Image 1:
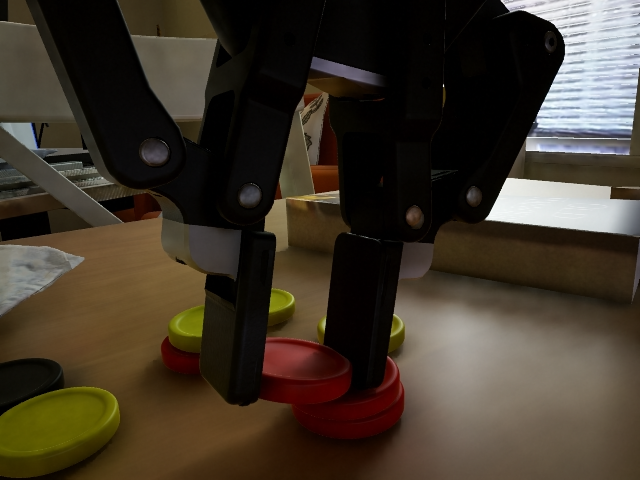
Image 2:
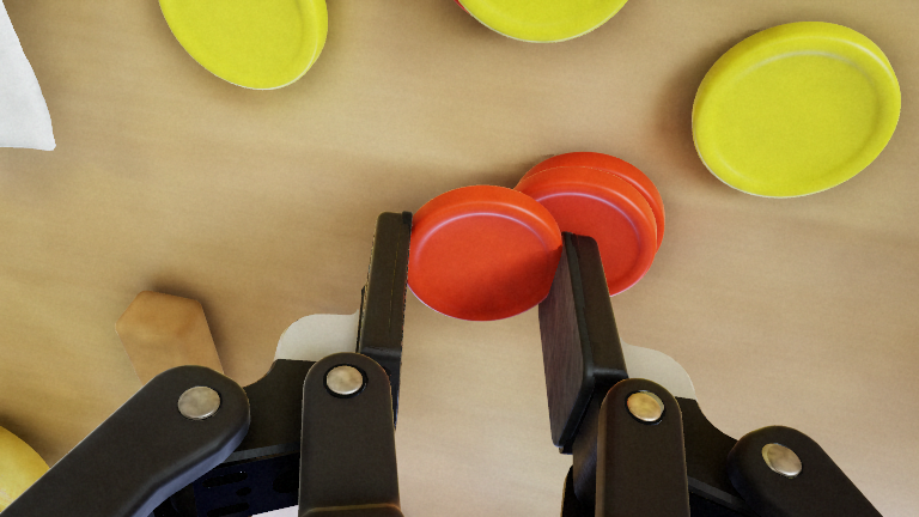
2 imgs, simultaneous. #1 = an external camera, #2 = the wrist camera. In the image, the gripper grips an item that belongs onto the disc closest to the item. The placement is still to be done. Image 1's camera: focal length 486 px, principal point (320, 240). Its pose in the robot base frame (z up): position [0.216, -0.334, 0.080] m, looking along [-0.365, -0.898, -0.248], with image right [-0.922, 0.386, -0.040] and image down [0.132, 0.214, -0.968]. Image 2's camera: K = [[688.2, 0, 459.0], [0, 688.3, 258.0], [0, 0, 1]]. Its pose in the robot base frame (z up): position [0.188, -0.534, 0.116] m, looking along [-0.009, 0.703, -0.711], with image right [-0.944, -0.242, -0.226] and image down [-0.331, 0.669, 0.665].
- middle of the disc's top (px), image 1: (341, 369)
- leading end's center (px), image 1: (287, 377)
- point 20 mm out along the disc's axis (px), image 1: (339, 301)
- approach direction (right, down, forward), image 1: [0.04, 0.97, 0.25]
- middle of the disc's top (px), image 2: (573, 246)
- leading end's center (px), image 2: (481, 248)
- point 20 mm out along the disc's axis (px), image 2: (561, 320)
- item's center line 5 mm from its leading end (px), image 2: (482, 265)
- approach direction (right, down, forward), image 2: [0.23, -0.67, 0.71]
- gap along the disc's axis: 4.2 mm
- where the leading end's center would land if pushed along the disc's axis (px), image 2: (485, 234)
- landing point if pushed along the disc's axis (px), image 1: (288, 392)
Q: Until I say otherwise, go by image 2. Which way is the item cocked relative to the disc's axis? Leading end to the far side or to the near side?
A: far side
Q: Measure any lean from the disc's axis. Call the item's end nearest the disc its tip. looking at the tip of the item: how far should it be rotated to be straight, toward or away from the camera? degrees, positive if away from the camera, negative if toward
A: -3°
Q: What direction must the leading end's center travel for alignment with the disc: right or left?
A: right
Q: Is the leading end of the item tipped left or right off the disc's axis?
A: left
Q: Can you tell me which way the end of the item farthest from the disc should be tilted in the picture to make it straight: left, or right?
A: Left
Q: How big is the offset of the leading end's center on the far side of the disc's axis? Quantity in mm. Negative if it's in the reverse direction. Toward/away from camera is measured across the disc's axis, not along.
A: 2.2
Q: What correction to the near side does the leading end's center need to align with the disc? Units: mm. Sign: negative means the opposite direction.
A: 2.2
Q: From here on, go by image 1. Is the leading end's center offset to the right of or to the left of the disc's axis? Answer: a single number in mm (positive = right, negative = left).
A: -14.3
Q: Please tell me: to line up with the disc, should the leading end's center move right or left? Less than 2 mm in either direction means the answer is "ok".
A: right
